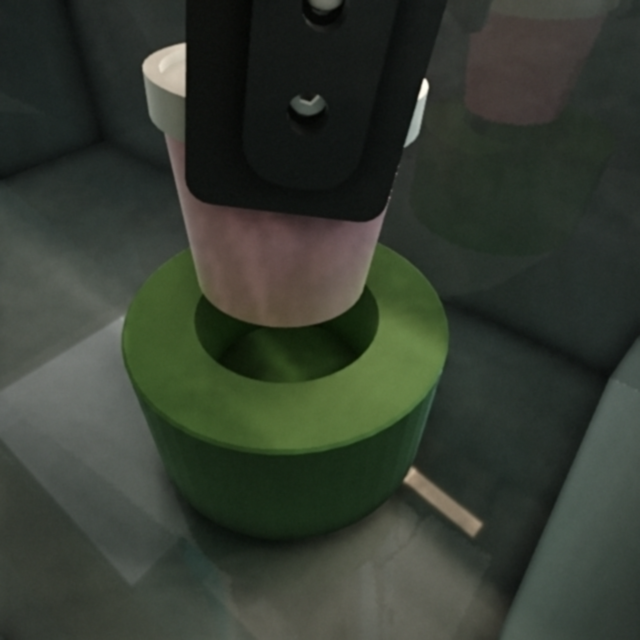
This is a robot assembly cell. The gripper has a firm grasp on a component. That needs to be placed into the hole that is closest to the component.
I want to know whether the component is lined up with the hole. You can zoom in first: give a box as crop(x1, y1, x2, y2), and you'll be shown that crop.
crop(90, 150, 410, 470)
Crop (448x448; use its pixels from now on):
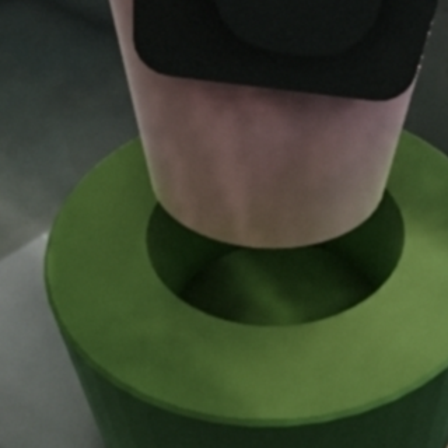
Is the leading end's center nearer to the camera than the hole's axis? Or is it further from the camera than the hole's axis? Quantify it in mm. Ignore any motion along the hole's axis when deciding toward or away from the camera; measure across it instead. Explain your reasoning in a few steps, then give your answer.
Leading end at (269, 172), hole at (276, 225)
Gap along the axis ≈ 9.5 mm
Pushed straight in, it lands at (271, 209)
Its miss has a component of 16.1 px further from the camera
Scale that way ≈ 3.39 px/mm
Offset = 16.1 / 3.39 = 4.7 mm
Final answer: further, 4.7 mm
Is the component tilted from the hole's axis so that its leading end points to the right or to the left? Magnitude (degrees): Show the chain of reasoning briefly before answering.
Leading end at (269, 172)
10 mm back along its center line: (271, 127)
If it were straight, that would be at (268, 128)
The difference has a component of 3.1 px to the right
At about 5.52 px/mm, that's 3.1 / 5.52 = 0.6 mm
Its tail end leans asin(0.6 / 10) = 3° that way, so its leading end points to the left
Final answer: left, 3°
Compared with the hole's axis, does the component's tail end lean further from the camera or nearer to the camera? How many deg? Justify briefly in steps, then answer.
If it were straight, the component would be seen about 51° from end-on
It's seen about 55° from end-on
Its tail end leans 55 - 51 = 4° further from the camera, so its leading end points nearer to the camera
Final answer: further, 4°
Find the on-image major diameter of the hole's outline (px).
259 px
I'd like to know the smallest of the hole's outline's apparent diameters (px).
178 px
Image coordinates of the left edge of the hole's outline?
(146, 229)
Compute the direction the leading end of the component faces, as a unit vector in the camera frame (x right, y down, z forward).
[-0.08, 0.76, 0.65]
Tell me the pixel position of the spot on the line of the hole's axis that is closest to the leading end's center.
(275, 187)
